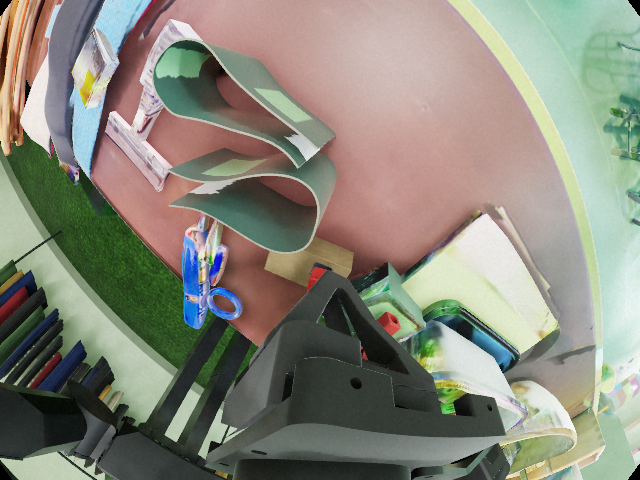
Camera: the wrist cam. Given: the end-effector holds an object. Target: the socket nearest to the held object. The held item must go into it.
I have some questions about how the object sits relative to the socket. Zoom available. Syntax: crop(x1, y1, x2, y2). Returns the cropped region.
crop(280, 230, 380, 330)
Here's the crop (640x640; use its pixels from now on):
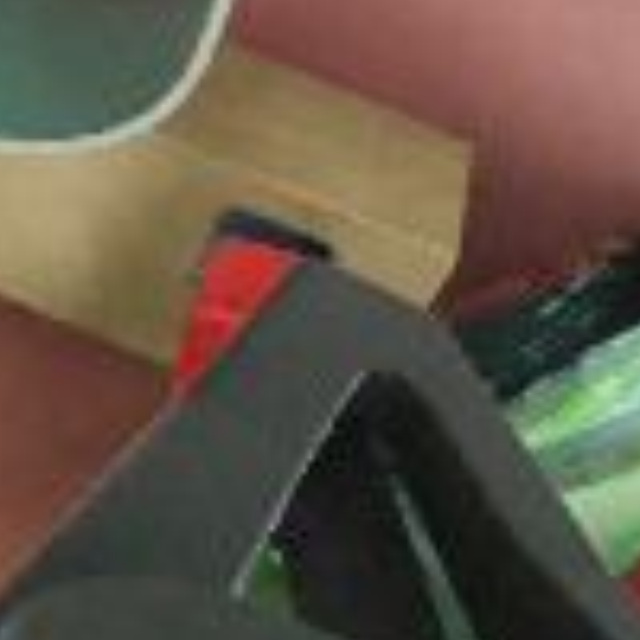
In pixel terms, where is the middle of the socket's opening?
x=263, y=273
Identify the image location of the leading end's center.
x=262, y=292
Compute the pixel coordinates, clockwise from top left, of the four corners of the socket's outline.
x=227, y=204, x=342, y=252, x=298, y=340, x=187, y=294
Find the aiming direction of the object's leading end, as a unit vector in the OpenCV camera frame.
[0.17, -0.45, 0.88]
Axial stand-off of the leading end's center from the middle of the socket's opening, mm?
8 mm
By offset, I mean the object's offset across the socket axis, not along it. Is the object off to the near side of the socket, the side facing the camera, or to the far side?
near
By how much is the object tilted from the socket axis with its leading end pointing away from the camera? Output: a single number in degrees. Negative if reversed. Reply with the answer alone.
0.8
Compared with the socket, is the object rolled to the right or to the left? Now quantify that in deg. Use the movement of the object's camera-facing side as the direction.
left, 9.8°
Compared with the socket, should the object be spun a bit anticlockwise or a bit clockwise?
clockwise
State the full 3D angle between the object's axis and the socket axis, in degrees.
0.8°
